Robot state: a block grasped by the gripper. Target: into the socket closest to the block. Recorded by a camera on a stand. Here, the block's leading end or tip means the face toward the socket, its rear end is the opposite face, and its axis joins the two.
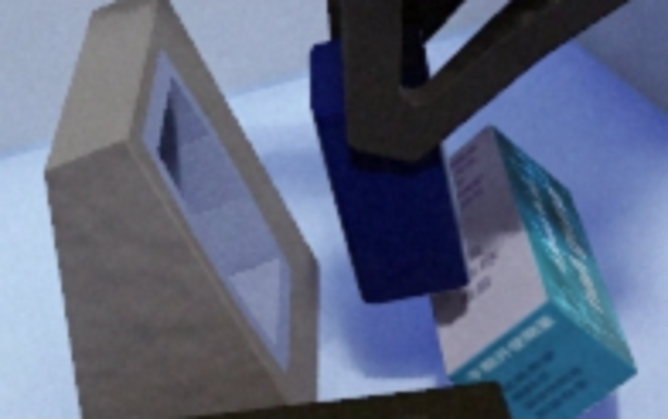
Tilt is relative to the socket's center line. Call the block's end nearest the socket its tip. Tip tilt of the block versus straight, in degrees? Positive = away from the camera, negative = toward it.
-7°
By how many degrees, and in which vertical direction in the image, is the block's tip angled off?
10° up
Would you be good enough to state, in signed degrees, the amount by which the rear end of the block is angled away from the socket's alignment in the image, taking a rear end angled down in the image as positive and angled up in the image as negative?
+10°
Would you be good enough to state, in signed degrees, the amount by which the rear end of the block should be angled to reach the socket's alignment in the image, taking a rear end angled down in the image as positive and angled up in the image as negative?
-10°
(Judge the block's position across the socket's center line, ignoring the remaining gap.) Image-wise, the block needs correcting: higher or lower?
Higher
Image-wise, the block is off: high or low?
Low
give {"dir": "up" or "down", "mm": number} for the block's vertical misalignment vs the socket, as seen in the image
{"dir": "down", "mm": 1.6}
